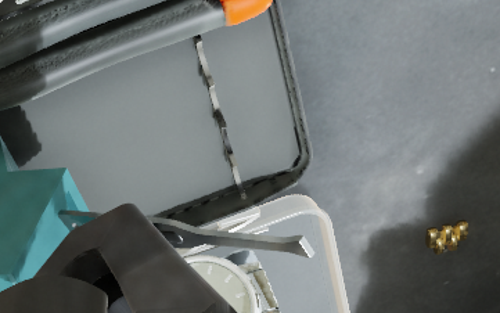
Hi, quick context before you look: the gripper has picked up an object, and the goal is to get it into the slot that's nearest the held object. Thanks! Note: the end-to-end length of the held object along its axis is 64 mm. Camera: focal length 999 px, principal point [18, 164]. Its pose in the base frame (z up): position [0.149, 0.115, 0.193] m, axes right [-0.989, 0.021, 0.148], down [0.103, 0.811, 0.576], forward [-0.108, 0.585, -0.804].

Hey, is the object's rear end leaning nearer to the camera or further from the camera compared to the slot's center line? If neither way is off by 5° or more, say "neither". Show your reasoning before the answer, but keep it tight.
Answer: If it were straight, the object would be seen about 59° from end-on
It's seen about 34° from end-on
Its rear end leans 59 - 34 = 25° nearer to the camera, so its leading end points further from the camera
So: nearer

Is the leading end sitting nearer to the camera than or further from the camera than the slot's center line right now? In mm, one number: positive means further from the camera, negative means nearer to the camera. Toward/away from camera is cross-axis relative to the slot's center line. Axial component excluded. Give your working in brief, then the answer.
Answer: Leading end at [66, 223], slot at [73, 209]
Gap along the axis ≈ 1.4 mm
Pushed straight in, it lands at [60, 223]
Its miss has a component of 13.8 px nearer to the camera
Scale that way ≈ 2.52 px/mm
Offset = 13.8 / 2.52 = 5.5 mm
So: -5.5

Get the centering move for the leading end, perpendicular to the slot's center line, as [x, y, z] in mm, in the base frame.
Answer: [-3.7, 0.6, -4.8]

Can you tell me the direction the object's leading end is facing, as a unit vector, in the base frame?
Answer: [0.42, 0.48, -0.77]

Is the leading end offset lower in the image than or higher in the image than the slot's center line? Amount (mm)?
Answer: 2.8 mm lower

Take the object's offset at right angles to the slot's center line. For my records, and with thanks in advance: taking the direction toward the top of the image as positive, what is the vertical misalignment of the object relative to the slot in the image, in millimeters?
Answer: -2.8 mm

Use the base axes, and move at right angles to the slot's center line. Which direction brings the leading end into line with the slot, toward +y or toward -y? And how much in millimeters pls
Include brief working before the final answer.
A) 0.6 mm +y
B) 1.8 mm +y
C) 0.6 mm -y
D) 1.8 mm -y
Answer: Move toward the bottom of the picture ≈ -2.8 mm, along [0.07, 0.78, 0.62]
Move further from the camera ≈ 5.5 mm, along [-0.64, 0.51, -0.57]
y: -2.8 × 0.78 + 5.5 × 0.51 = 0.6 mm
So: A

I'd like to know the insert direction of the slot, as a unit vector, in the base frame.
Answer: [0.76, 0.36, -0.54]

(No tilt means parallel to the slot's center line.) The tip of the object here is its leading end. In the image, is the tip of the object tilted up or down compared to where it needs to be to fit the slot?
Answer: up

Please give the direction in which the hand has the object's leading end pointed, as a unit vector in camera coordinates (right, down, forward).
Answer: [-0.52, -0.01, 0.85]

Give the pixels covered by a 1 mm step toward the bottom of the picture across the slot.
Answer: 4.8

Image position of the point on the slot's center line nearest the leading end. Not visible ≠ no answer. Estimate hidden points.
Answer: [79, 209]
